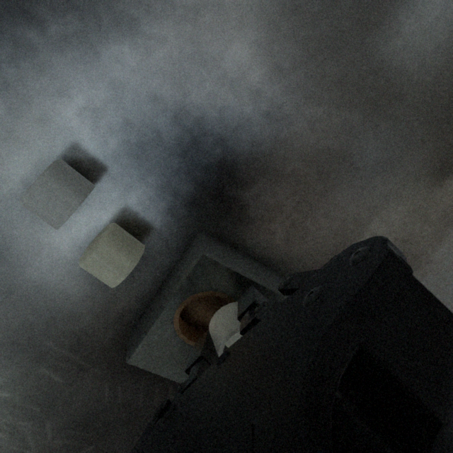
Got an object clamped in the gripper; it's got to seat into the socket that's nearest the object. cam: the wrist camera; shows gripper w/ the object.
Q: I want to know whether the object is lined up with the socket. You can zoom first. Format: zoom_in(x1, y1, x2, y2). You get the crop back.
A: zoom_in(140, 200, 340, 400)
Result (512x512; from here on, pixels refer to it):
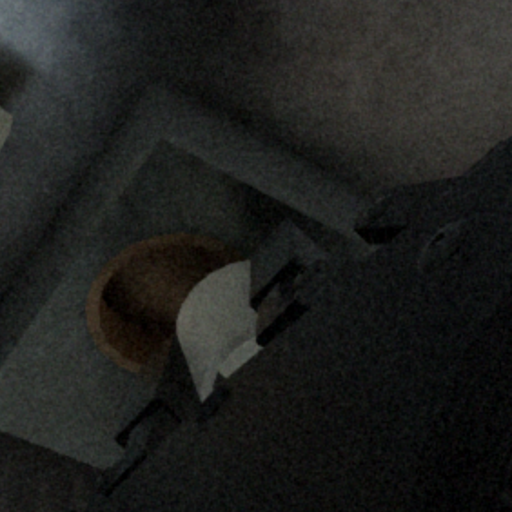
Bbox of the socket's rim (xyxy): [98, 244, 249, 367]
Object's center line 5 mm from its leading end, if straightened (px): [246, 337]
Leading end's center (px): [240, 313]
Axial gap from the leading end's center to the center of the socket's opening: 3.2 mm
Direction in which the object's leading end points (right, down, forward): [-0.27, -0.36, 0.89]
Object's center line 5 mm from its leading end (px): [250, 336]
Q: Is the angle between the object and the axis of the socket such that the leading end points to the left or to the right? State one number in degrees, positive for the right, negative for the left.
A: -8
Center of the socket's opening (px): [174, 307]
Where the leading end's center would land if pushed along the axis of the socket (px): [236, 299]
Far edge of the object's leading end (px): [249, 365]
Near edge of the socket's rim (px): [161, 245]
